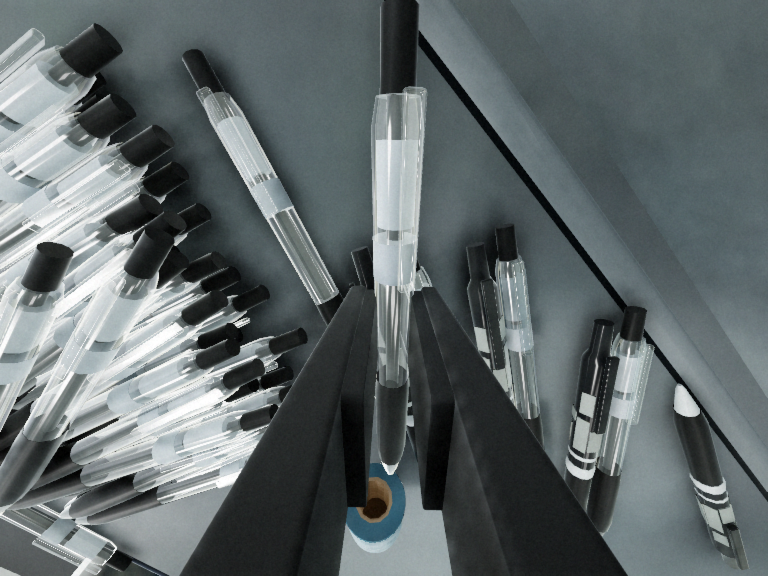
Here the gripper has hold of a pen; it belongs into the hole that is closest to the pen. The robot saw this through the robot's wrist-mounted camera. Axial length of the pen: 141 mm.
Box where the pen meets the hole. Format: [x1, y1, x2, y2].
[310, 410, 450, 550]
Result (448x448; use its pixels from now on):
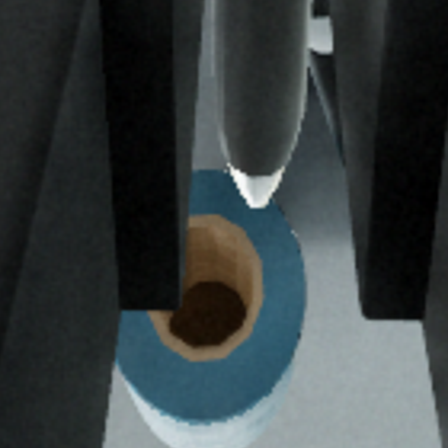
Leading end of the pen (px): [256, 199]
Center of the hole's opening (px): [204, 284]
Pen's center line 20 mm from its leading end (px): [258, 110]
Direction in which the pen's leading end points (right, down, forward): [0.00, 0.87, 0.49]

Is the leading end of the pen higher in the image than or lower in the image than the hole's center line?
Higher

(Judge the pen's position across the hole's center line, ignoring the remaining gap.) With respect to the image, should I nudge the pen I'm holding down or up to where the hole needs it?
down

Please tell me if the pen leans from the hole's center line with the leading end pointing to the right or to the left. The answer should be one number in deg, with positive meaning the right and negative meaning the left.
0

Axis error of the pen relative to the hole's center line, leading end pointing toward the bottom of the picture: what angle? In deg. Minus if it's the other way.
11

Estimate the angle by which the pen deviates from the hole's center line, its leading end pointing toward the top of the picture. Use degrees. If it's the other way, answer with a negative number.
-11
